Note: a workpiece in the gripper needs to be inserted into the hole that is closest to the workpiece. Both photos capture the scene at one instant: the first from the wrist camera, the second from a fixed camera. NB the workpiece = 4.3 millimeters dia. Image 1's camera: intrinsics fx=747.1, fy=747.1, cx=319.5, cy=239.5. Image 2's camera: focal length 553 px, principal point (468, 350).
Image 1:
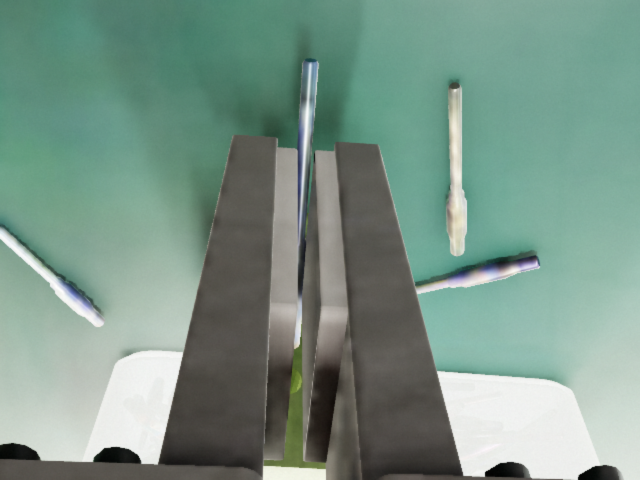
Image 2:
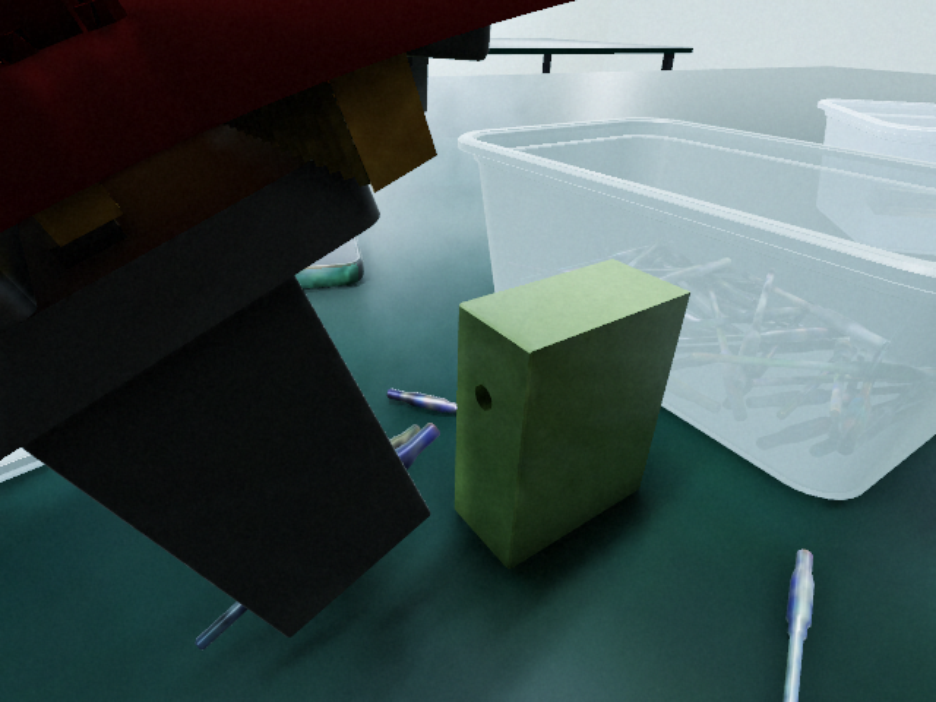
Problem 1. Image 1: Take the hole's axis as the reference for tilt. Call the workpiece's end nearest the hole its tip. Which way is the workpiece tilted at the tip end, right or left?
Right

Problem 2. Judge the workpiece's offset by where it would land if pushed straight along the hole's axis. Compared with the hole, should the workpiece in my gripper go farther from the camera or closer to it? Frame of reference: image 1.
It should go closer to the camera.

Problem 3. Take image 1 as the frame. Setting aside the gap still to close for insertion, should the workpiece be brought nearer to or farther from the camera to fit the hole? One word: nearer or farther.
nearer

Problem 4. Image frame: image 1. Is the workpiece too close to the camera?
No.

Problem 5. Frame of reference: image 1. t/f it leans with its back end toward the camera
false

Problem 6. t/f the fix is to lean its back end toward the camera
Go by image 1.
true

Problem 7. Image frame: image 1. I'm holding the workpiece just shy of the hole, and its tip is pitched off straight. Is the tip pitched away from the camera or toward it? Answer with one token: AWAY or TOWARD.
TOWARD

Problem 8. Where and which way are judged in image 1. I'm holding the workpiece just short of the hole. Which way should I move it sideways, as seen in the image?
Right.

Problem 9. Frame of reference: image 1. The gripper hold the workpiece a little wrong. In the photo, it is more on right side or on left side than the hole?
Left side

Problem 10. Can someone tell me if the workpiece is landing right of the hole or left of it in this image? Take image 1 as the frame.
It's landing left of it.
